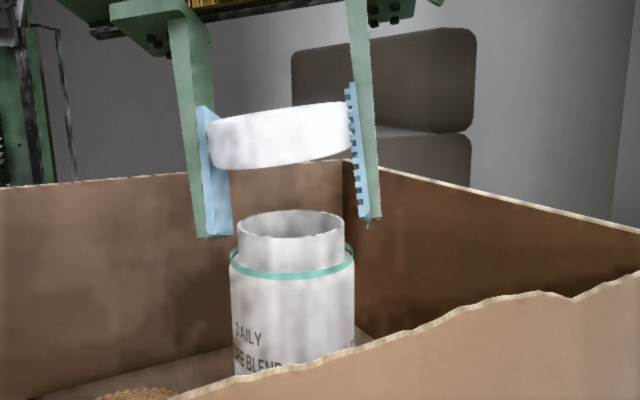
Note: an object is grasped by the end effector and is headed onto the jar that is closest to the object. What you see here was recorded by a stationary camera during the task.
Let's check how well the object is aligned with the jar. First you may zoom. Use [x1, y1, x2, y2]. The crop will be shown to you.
[130, 100, 350, 320]
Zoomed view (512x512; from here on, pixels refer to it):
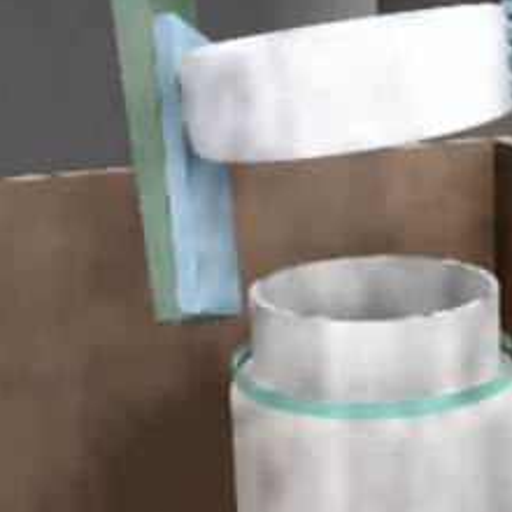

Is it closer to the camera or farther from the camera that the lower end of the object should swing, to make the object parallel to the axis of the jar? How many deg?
Farther, 0.6°

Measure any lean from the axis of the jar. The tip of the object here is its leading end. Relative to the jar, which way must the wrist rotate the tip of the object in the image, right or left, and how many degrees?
Left, 7.4 degrees

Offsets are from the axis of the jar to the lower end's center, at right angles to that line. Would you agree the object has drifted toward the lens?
Yes

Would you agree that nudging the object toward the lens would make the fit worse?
Yes

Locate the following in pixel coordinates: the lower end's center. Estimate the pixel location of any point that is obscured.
(358, 128)

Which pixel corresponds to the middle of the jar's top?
(374, 285)

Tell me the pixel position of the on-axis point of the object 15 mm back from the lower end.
(343, 31)

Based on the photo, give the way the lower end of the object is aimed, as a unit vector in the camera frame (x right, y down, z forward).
[0.14, 0.97, 0.22]

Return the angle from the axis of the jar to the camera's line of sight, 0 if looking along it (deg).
74.7°

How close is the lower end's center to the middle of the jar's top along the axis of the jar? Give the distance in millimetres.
29 mm

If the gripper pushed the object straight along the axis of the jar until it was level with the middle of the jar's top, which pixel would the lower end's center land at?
(364, 312)

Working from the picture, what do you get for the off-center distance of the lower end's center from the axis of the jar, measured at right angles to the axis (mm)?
16 mm
